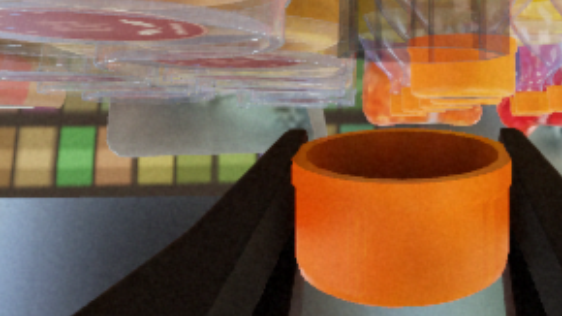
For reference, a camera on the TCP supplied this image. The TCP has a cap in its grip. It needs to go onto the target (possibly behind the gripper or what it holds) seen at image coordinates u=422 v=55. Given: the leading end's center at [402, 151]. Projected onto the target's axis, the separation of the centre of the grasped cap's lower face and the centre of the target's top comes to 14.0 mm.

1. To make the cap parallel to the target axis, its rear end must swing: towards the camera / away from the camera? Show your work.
If it were straight, the cap would be seen about 92° from end-on
It's seen about 104° from end-on
Its rear end leans 104 - 92 = 12° away from the camera, so its leading end points towards the camera
So: towards
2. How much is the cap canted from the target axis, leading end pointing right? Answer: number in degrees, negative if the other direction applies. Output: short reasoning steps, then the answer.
Leading end at [402, 151]
10 mm back along its center line: [402, 221]
If it were straight, that would be at [402, 225]
The difference has a component of 0.2 px left
At about 7.02 px/mm, that's 0.2 / 7.02 = 0.0 mm
Its rear end leans asin(0.0 / 10) = 0° that way
So: 0
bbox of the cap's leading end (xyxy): [291, 128, 513, 183]
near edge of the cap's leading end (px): [400, 184]
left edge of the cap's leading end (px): [292, 151]
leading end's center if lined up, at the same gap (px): [422, 151]
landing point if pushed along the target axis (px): [403, 54]
